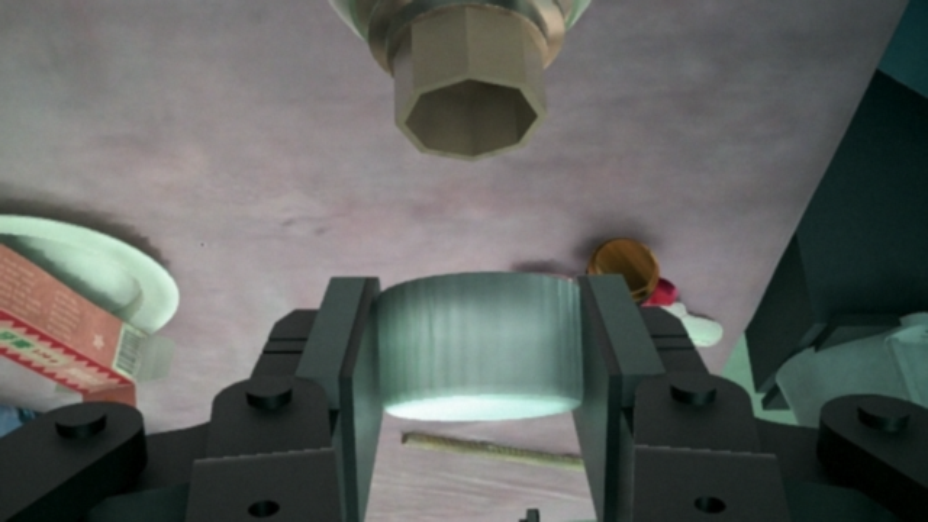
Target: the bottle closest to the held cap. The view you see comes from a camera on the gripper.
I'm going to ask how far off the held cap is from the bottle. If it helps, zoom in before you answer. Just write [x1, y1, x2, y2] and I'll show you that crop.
[220, 0, 730, 510]
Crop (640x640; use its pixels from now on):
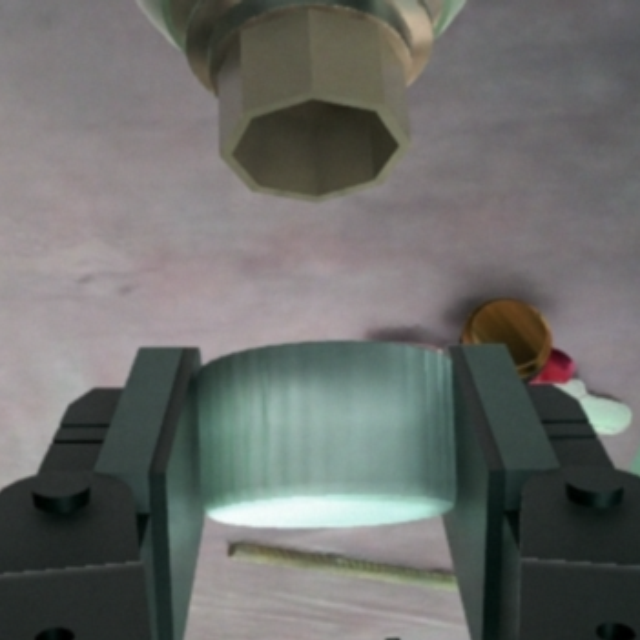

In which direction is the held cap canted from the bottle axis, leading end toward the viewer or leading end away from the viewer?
Toward

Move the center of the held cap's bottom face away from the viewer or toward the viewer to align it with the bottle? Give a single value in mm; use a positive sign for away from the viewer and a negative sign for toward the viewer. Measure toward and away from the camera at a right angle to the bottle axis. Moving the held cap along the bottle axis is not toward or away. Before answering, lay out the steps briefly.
Leading end at (325, 369), bottle at (315, 150)
Gap along the axis ≈ 29.9 mm
Pushed straight on, it lands at (313, 151)
Its miss has a component of 0.8 px away from the viewer
Scale that way ≈ 4.71 px/mm
Offset = 0.8 / 4.71 = 0.2 mm
=> -0.2
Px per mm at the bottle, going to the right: 8.2
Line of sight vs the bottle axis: 55 degrees
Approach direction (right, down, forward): [-0.04, -0.88, 0.47]
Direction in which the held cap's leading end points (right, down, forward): [-0.03, -0.97, 0.25]
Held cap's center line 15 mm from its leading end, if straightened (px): (331, 494)
